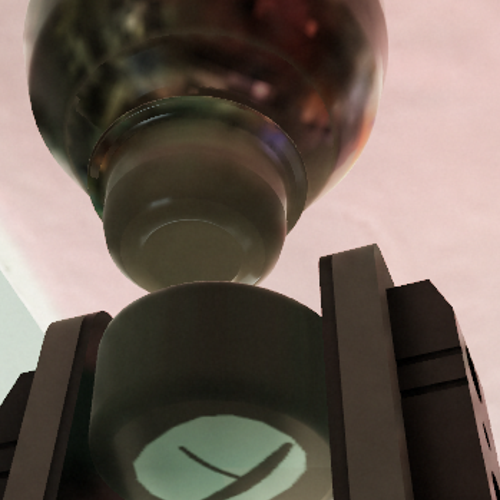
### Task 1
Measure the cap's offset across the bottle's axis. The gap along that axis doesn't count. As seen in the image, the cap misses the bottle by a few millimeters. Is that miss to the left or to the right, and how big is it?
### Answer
To the right, 5 mm

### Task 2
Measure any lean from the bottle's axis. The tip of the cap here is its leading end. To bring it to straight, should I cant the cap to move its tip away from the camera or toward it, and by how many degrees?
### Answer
Tip away from the camera, 2°

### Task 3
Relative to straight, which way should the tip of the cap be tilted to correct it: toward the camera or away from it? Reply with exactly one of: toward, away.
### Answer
away

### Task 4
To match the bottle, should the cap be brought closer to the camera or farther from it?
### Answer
Farther

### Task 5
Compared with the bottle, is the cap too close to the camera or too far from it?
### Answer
Too close
